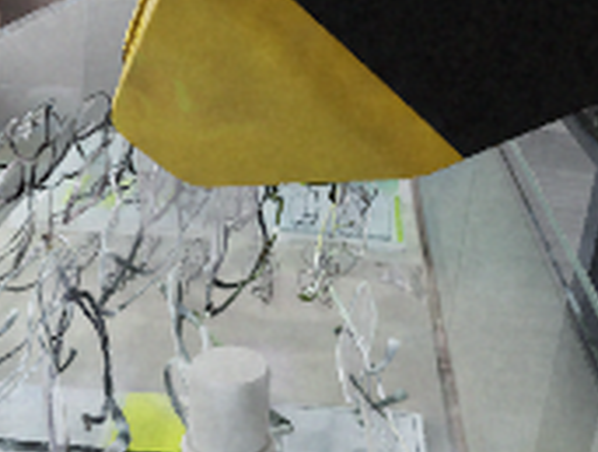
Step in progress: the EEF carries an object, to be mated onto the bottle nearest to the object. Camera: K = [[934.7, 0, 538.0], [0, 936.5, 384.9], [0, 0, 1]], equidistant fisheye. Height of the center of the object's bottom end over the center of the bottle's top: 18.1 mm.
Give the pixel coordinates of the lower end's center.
(201, 250)

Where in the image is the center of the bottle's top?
(229, 364)

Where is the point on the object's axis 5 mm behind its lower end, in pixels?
(199, 219)

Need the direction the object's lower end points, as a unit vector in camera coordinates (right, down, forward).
[-0.13, 0.79, 0.60]

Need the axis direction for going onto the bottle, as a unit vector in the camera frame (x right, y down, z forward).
[-0.18, 0.86, 0.48]

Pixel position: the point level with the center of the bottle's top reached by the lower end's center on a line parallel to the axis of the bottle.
(198, 363)

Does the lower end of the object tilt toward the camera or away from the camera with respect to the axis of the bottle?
away

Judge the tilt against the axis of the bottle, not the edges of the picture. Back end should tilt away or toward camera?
away

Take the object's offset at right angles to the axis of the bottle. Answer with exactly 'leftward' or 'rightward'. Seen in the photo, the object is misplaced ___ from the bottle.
leftward

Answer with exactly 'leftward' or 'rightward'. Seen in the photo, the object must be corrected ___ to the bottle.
rightward

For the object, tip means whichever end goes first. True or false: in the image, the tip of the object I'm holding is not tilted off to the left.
True

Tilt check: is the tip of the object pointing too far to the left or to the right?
right

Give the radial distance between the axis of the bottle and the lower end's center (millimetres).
4.7
